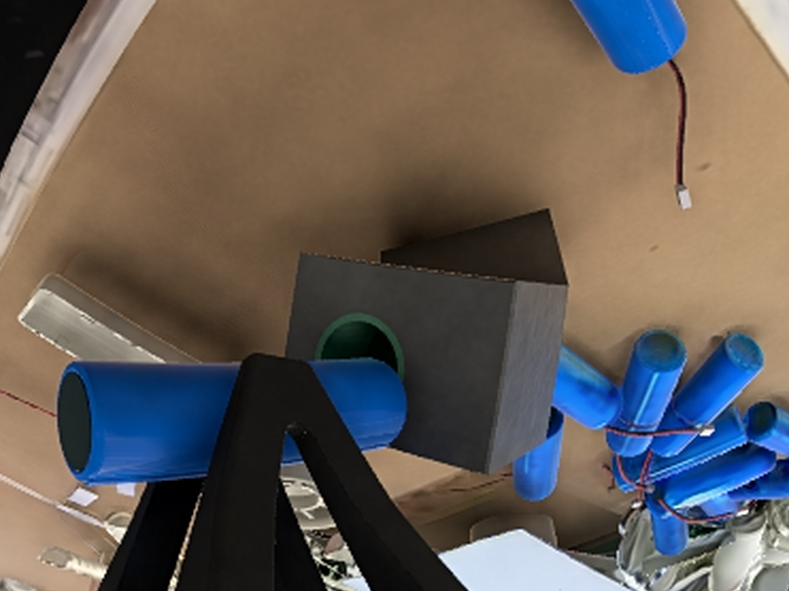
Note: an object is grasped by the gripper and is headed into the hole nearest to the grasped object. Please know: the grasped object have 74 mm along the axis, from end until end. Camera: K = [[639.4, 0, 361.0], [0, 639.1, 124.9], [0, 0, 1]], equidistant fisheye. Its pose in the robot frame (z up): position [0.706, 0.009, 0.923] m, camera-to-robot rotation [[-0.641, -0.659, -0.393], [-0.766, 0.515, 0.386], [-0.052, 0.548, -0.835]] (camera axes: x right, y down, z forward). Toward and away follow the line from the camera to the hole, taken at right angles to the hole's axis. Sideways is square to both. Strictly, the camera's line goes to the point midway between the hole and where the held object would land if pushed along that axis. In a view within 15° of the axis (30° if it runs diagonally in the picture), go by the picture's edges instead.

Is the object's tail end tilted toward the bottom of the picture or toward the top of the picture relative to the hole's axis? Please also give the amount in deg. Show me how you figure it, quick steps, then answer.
Leading end at (375, 403)
50 mm back along its center line: (191, 420)
If it were straight, that would be at (223, 427)
The difference has a component of 8.2 px toward the top of the picture
At about 5.23 px/mm, that's 8.2 / 5.23 = 1.6 mm
Its tail end leans asin(1.6 / 50) = 2° that way, so its leading end points toward the bottom of the picture
Answer: Up, 2°
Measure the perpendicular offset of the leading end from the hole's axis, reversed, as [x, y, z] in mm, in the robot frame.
[5.7, 2.9, -8.6]
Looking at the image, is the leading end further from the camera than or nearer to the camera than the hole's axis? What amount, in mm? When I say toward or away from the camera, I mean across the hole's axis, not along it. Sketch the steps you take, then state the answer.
Leading end at (375, 403), hole at (357, 367)
Gap along the axis ≈ 1.8 mm
Pushed straight in, it lands at (379, 402)
Its miss has a component of 16.6 px nearer to the camera
Scale that way ≈ 3.37 px/mm
Offset = 16.6 / 3.37 = 4.9 mm
Answer: Nearer, 4.9 mm
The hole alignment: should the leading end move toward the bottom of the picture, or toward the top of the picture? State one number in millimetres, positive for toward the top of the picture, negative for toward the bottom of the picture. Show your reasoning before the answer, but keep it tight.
Leading end at (375, 403), hole at (357, 367)
Gap along the axis ≈ 1.8 mm
Pushed straight in, it lands at (379, 402)
Its miss has a component of 37.8 px toward the bottom of the picture
Scale that way ≈ 3.97 px/mm
Offset = 37.8 / 3.97 = 9.5 mm
Answer: 9.5
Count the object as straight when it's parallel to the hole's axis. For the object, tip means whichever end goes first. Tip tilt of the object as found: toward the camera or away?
As found, the tip is tilted 11° toward the camera.
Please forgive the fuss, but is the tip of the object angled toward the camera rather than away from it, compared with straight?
Yes
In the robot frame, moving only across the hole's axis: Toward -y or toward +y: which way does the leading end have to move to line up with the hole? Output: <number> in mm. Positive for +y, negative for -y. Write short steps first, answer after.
Move toward the bottom of the picture ≈ -9.5 mm, along [-0.54, 0.21, 0.82]
Move further from the camera ≈ 4.9 mm, along [0.11, 0.98, -0.17]
y: -9.5 × 0.21 + 4.9 × 0.98 = 2.8 mm
Answer: 2.8
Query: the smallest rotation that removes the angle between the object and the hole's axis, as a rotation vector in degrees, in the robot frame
[6, -4, -9]
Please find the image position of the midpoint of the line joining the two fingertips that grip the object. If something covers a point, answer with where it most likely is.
(245, 375)
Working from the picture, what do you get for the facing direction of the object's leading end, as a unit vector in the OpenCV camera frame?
[0.72, 0.21, 0.67]
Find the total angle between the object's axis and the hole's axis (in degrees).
11°
